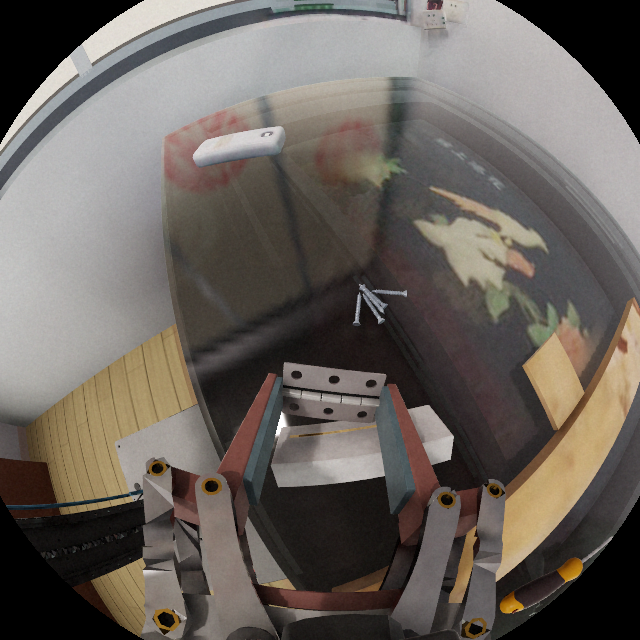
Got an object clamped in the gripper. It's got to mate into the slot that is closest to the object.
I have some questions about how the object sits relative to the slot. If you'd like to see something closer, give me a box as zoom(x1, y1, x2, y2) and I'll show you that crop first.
zoom(210, 310, 440, 540)
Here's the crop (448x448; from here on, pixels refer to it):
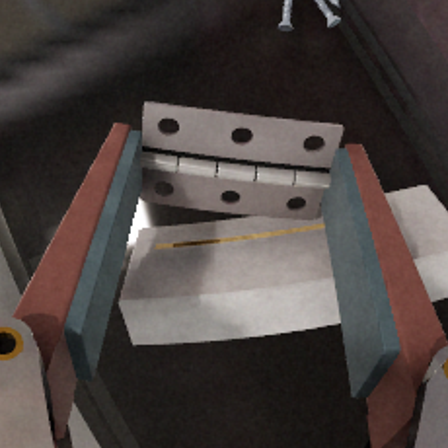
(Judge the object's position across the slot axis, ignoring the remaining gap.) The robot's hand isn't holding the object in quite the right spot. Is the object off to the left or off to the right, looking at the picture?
It's off to the left.
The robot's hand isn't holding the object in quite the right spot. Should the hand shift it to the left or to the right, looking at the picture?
It should shift it to the right.
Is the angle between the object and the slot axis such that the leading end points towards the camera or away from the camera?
away
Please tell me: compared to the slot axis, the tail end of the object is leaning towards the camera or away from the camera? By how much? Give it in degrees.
towards, 15 degrees
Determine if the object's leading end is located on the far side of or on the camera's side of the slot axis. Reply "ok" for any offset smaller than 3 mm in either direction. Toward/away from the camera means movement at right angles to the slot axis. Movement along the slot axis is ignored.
ok
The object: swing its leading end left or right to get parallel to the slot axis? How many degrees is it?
right, 14 degrees
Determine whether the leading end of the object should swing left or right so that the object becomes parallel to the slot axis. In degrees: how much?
right, 14 degrees
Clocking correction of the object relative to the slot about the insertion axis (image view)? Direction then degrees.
CCW 3 deg
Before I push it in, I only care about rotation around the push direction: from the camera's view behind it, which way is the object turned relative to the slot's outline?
Clockwise
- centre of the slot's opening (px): [260, 235]
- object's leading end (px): [228, 211]
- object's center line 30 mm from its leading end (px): [243, 125]
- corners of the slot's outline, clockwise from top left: [173, 243], [345, 219], [347, 223], [172, 247]
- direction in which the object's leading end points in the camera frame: [-0.11, 0.91, 0.39]
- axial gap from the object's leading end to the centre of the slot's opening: 8.7 mm
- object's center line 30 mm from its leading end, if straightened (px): [211, 112]
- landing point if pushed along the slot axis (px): [232, 236]
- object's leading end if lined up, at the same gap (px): [256, 210]
